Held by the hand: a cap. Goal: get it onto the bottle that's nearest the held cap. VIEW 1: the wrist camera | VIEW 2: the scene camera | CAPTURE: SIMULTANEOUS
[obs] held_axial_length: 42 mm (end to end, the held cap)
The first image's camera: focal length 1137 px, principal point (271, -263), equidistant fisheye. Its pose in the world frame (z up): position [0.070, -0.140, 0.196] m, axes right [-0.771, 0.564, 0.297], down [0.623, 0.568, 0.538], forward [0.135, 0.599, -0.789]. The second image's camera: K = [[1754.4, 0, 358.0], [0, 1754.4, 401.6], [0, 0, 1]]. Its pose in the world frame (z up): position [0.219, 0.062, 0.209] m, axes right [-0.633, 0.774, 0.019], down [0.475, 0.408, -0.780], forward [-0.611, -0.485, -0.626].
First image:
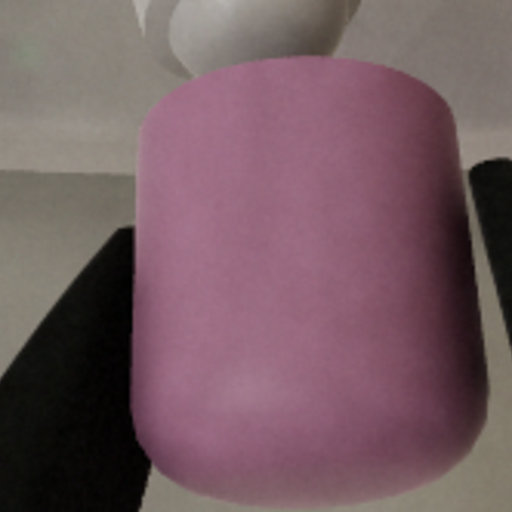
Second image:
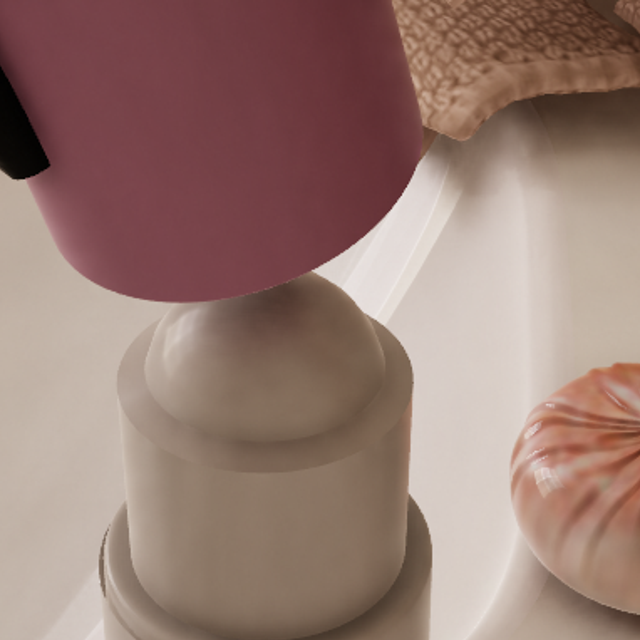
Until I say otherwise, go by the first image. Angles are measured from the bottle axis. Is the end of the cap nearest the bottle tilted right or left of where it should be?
right

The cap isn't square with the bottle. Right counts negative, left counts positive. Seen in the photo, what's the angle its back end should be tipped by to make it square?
-16°

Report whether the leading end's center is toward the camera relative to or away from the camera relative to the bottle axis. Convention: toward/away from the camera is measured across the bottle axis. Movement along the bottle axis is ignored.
Toward

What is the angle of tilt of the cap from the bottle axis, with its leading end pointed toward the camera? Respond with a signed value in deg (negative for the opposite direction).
+2

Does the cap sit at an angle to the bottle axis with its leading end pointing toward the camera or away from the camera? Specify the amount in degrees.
Toward, 2°
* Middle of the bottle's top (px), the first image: (282, 72)
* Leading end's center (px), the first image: (297, 142)
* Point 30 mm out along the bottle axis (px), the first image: (366, 271)
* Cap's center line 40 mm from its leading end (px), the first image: (314, 477)
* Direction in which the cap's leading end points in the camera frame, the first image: [-0.03, -0.64, 0.77]
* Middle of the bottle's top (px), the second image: (264, 284)
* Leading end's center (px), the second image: (233, 165)
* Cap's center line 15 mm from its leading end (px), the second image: (188, 38)
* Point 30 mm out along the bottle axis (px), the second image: (259, 4)
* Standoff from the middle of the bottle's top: 12.5 mm
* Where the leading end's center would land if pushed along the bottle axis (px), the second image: (236, 274)
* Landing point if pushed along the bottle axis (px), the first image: (265, 64)

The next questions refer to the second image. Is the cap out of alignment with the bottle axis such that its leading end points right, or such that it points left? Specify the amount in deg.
Right, 14°
